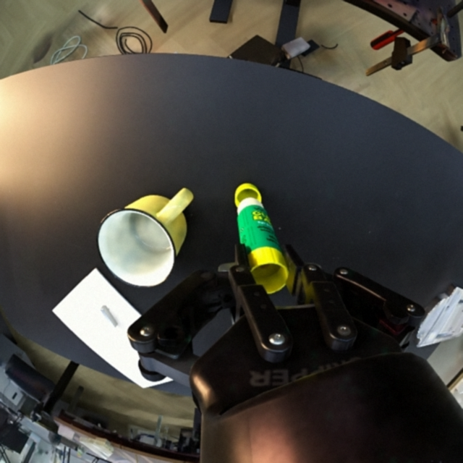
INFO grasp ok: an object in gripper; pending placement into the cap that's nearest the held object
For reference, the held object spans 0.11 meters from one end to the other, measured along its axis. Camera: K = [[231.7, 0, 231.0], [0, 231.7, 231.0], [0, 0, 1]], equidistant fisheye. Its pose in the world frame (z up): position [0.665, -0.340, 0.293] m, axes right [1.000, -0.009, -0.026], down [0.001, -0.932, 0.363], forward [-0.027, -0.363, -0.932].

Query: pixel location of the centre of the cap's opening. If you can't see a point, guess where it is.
[248, 199]
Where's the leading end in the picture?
[250, 208]
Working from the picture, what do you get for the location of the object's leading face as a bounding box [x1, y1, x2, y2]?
[238, 197, 261, 218]
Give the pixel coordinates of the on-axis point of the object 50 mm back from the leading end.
[256, 232]
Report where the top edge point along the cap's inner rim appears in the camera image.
[248, 188]
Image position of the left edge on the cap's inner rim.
[236, 199]
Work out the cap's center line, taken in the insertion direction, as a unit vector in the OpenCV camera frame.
[0.03, -0.36, 0.93]
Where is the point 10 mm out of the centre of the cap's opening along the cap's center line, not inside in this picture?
[248, 202]
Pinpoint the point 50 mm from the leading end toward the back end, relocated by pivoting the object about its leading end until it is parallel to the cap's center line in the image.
[252, 223]
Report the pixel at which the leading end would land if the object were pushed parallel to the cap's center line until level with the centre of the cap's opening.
[248, 202]
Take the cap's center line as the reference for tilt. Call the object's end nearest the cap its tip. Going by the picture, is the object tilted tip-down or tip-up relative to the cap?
tip-up
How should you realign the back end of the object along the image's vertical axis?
Tilt it up
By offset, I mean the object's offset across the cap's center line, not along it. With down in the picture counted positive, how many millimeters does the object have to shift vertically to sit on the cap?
-3 mm
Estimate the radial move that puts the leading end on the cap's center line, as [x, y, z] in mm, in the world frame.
[-1.0, 2.7, 0.0]
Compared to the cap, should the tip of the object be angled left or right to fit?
Right.
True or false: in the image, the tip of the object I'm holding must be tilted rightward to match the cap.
True
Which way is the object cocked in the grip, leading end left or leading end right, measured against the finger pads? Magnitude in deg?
0°
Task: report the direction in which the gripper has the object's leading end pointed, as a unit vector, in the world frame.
[-0.06, 0.17, -0.98]
